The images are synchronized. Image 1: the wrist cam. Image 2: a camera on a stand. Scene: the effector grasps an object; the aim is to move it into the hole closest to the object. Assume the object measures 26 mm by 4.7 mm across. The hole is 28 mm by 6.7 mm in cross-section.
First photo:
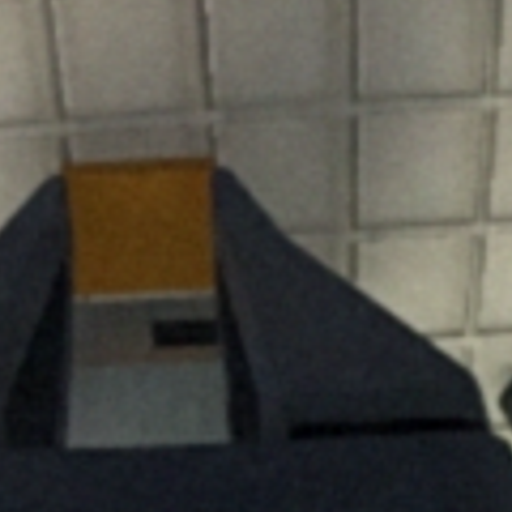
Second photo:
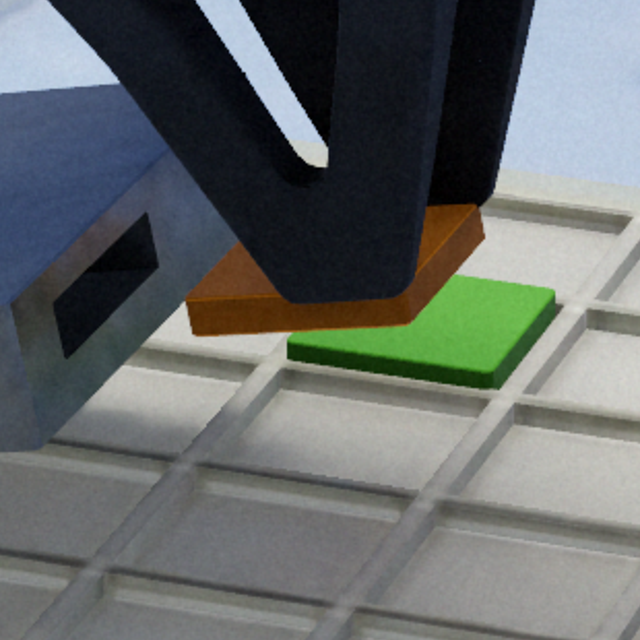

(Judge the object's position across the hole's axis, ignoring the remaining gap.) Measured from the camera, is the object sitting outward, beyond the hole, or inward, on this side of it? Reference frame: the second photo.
Outward

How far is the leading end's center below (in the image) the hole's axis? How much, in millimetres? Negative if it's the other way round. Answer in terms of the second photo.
-0.2

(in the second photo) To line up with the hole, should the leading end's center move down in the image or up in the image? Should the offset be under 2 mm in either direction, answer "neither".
neither

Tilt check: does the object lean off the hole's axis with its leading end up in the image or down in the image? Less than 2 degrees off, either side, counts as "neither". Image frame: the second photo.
neither

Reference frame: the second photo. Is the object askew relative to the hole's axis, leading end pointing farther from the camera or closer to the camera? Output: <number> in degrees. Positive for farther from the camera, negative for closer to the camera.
0

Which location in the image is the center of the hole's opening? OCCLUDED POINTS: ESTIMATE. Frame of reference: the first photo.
[226, 331]

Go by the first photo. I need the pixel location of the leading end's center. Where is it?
[147, 284]

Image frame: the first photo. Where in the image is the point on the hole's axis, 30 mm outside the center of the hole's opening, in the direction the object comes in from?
[221, 201]

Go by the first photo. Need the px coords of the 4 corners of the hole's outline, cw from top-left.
[148, 321], [301, 314], [305, 341], [148, 348]

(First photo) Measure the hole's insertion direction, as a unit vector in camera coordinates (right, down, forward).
[0.12, 0.71, 0.69]

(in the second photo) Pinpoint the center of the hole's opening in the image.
[106, 284]

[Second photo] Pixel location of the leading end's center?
[228, 274]

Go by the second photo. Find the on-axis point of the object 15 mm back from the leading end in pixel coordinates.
[353, 267]

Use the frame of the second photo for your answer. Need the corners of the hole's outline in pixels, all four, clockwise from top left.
[52, 303], [147, 210], [159, 266], [65, 361]

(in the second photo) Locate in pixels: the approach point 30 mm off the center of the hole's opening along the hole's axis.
[361, 266]

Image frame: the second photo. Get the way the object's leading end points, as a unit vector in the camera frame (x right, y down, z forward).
[-0.91, 0.05, 0.41]

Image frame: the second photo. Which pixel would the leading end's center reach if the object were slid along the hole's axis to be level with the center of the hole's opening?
[160, 278]

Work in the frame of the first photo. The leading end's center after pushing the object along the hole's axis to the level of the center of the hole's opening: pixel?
[151, 316]
